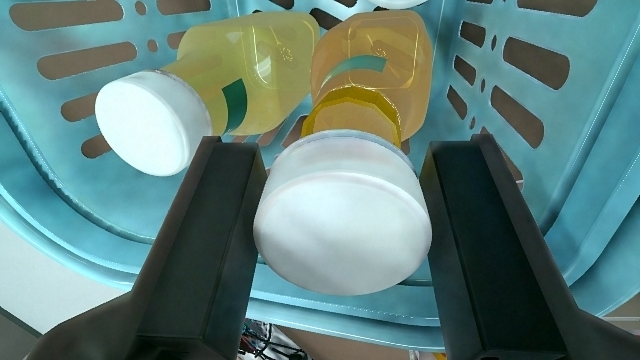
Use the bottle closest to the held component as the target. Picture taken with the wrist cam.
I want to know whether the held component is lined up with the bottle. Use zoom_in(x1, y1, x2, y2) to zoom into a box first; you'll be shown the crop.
zoom_in(180, 0, 460, 280)
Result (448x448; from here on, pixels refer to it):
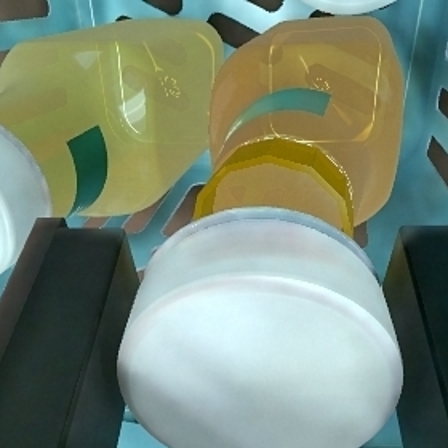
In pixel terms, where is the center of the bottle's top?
x=268, y=236
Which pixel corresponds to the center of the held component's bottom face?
x=258, y=314
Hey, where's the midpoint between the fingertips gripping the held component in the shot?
x=259, y=252
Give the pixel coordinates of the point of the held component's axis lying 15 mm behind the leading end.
x=256, y=384
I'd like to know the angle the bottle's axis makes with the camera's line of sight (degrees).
28 degrees
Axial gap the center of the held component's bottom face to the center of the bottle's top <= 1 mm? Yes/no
no
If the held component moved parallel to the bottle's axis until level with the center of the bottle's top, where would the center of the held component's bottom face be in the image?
x=279, y=244
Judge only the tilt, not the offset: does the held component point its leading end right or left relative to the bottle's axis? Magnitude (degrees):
left, 10 degrees
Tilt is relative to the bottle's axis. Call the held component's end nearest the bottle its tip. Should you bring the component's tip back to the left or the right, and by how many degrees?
The right, 10°
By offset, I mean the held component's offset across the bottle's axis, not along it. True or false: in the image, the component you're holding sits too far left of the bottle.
False
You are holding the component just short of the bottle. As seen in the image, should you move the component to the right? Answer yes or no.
No
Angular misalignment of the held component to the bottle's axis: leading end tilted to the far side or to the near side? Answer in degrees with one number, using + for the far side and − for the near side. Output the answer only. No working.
-1
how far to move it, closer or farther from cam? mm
closer, 0.9 mm
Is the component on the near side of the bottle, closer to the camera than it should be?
No
